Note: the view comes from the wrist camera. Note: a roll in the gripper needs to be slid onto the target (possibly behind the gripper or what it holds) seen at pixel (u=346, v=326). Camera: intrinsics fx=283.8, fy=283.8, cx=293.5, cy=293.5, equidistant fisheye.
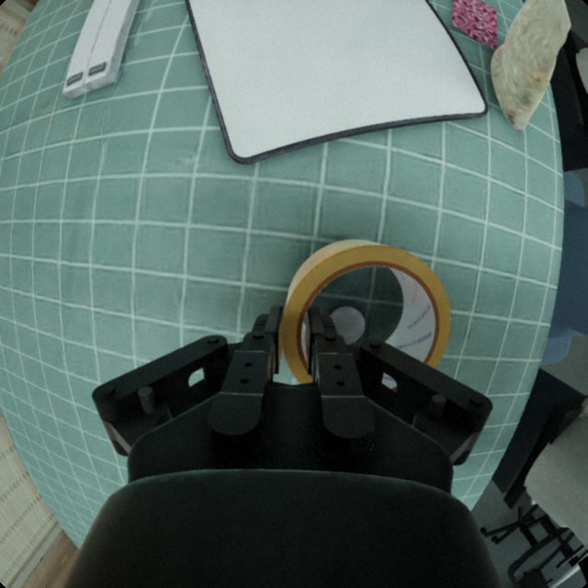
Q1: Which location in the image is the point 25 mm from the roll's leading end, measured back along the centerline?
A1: (361, 318)

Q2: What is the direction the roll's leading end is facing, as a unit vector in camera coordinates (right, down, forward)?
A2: [0.03, -0.24, 0.97]

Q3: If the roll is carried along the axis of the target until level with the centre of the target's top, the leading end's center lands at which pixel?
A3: (353, 306)

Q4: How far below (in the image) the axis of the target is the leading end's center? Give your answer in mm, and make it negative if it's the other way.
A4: -15

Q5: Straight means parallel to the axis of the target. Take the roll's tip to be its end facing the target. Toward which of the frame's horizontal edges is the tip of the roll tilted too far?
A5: Toward the top edge

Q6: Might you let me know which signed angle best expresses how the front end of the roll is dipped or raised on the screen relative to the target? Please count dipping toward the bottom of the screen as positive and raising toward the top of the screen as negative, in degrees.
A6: -3.7°

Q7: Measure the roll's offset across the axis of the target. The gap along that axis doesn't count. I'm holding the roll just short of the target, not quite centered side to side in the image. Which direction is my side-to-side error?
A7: Rightward.

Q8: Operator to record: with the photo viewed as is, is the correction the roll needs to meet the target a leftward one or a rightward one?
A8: Leftward

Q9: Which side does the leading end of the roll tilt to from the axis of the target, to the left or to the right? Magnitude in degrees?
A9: 1.1 deg right
